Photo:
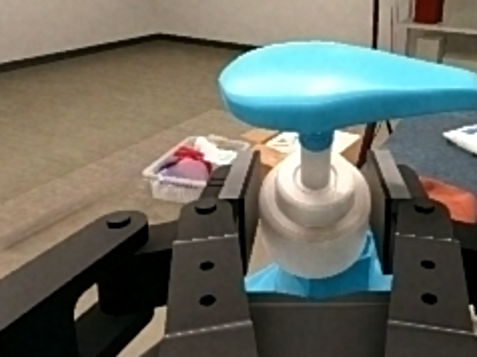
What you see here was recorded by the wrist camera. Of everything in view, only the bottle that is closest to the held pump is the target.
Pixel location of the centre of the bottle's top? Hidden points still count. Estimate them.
(336, 239)

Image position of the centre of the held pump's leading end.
(314, 227)

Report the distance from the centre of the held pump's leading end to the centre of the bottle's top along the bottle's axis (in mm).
13

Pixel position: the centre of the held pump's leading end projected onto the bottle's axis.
(337, 206)

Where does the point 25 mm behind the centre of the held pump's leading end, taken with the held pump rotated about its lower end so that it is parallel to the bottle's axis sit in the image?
(316, 159)

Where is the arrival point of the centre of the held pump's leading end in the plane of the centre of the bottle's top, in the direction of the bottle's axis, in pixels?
(313, 262)

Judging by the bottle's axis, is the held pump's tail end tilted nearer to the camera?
Yes

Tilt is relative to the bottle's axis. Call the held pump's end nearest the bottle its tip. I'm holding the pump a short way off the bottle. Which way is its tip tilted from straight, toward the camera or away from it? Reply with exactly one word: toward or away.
away

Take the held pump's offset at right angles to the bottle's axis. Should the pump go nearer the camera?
No

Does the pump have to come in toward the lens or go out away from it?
out

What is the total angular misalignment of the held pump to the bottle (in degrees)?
24
